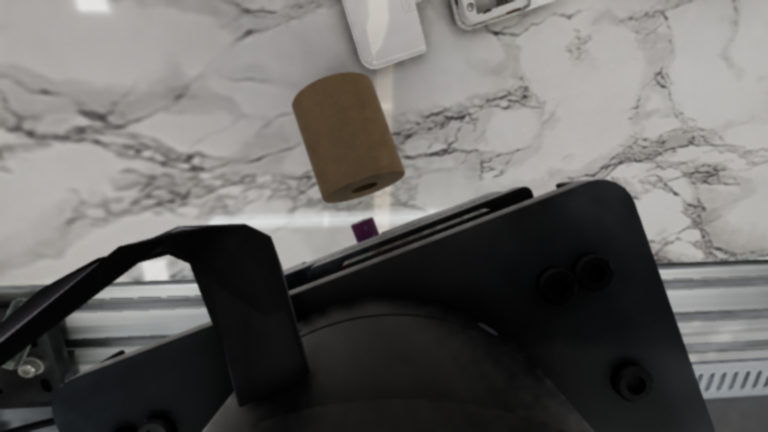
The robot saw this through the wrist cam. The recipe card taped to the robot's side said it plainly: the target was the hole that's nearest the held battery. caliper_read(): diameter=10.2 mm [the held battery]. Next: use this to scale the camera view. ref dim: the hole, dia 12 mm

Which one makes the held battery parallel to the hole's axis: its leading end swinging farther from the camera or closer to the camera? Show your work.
If it were straight, the held battery would be seen about 83° from end-on
It's seen about 94° from end-on
Its rear end leans 94 - 83 = 11° farther from the camera, so its leading end points closer to the camera
=> Farther
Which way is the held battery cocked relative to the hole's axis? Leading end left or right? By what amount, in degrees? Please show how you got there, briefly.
Leading end at (361, 220)
10 mm back along its center line: (369, 241)
If it were straight, that would be at (368, 242)
The difference has a component of 1.0 px right
At about 2.34 px/mm, that's 1.0 / 2.34 = 0.4 mm
Its rear end leans asin(0.4 / 10) = 2° that way, so its leading end points left
=> 2 degrees left
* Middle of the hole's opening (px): (364, 187)
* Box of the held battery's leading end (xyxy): [350, 215, 372, 224]
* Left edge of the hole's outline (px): (351, 192)
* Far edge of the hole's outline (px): (365, 190)
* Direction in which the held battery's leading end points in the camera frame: [-0.36, -0.93, -0.08]
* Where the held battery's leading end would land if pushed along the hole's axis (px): (351, 191)
